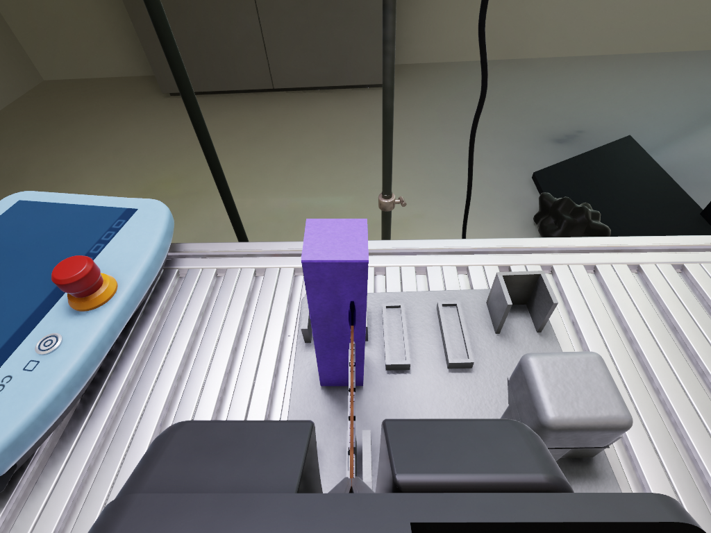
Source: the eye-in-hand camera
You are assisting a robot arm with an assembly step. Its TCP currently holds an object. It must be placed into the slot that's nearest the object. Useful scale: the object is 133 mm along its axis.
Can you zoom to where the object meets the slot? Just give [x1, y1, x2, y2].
[180, 213, 500, 533]
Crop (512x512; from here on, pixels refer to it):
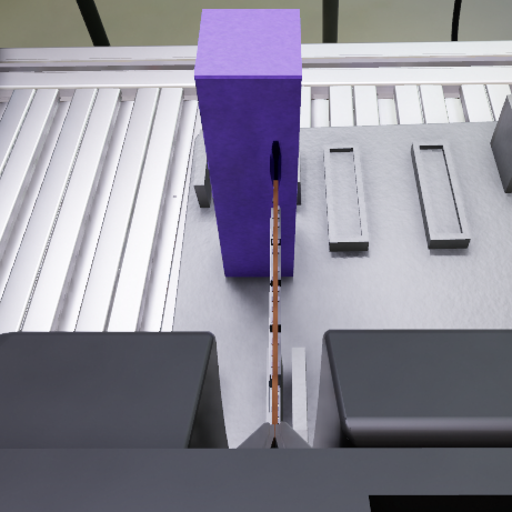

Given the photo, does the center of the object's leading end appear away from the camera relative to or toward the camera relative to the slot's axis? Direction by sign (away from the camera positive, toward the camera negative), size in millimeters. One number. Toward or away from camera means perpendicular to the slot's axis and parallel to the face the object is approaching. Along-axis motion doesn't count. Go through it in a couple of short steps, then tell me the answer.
Leading end at [276, 204], slot at [275, 167]
Gap along the axis ≈ 12.9 mm
Pushed straight in, it lands at [276, 173]
Its miss has a component of 6.3 px away from the camera
Scale that way ≈ 1.59 px/mm
Offset = 6.3 / 1.59 = 4.0 mm
Answer: 4.0

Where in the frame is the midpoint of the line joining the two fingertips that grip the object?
[273, 438]

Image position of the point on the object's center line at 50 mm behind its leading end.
[275, 356]

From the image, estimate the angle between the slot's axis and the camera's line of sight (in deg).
56°

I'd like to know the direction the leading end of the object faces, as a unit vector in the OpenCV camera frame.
[0.00, -0.74, 0.68]

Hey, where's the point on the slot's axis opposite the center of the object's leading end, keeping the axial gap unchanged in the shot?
[275, 198]
